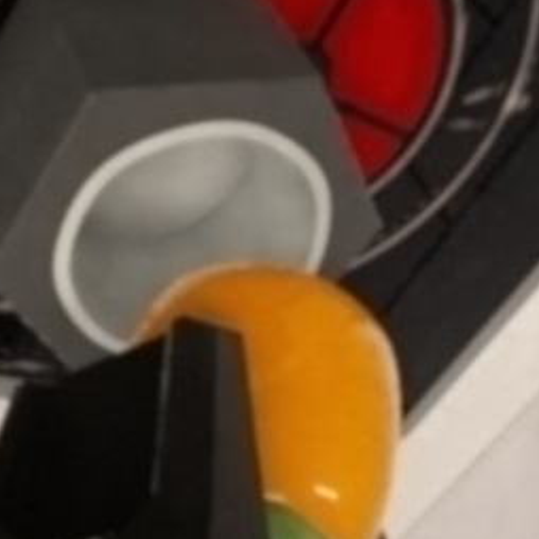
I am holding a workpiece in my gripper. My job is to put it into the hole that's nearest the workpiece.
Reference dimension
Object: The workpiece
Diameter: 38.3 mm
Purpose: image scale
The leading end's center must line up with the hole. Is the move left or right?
left
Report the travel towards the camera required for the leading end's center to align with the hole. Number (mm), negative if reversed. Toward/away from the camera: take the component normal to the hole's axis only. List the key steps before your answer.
Leading end at (268, 332), hole at (197, 252)
Gap along the axis ≈ 22.3 mm
Pushed straight in, it lands at (215, 231)
Its miss has a component of 10.4 px towards the camera
Scale that way ≈ 5.07 px/mm
Offset = 10.4 / 5.07 = 2.1 mm
So: -2.1
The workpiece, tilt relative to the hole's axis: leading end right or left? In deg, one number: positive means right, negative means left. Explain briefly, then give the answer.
Leading end at (268, 332)
10 mm back along its center line: (257, 391)
If it were straight, that would be at (294, 383)
The difference has a component of 36.5 px left
At about 7.65 px/mm, that's 36.5 / 7.65 = 4.8 mm
Its tail end leans asin(4.8 / 10) = 29° that way, so its leading end points right
So: 29
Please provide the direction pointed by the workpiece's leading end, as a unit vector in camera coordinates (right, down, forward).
[0.11, -0.85, 0.52]
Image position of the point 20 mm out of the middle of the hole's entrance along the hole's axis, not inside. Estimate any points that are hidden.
(241, 342)
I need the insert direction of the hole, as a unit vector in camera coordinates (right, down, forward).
[-0.37, -0.74, 0.56]
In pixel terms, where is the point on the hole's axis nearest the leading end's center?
(247, 353)
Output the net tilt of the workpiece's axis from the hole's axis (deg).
29
